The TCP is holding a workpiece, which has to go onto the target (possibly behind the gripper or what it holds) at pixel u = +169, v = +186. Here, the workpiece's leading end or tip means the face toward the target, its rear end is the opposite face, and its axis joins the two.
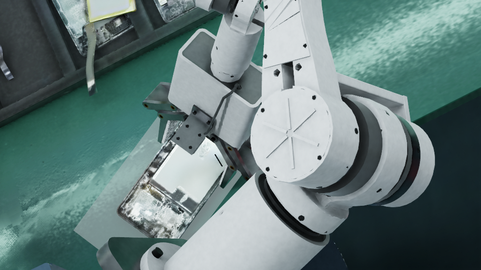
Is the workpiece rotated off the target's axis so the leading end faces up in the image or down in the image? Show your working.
Leading end at (183, 176)
10 mm back along its center line: (182, 175)
If it were straight, that would be at (181, 174)
The difference has a component of 0.8 px down in the image
At about 0.89 px/mm, that's 0.8 / 0.89 = 0.9 mm
Its rear end leans asin(0.9 / 10) = 5° that way, so its leading end points up in the image
Answer: Up
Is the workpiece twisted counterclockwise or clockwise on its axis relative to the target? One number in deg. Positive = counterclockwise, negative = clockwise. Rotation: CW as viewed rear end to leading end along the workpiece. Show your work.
Across its leading end, its midline runs from (139, 236) to (227, 115)
Matched to the target, that would run from (138, 236) to (228, 116)
So it's rolled about 1° counterclockwise
Answer: 1
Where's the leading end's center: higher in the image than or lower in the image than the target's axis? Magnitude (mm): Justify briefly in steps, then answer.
Leading end at (183, 176), target at (169, 186)
Gap along the axis ≈ 10.2 mm
Pushed straight on, it lands at (185, 177)
Its miss has a component of 7.7 px up in the image
Scale that way ≈ 0.88 px/mm
Offset = 7.7 / 0.88 = 8.8 mm
Answer: 8.8 mm higher
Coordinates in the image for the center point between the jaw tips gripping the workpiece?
(195, 161)
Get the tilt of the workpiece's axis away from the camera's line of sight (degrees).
9
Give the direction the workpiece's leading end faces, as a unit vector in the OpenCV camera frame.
[0.08, 0.14, 0.99]
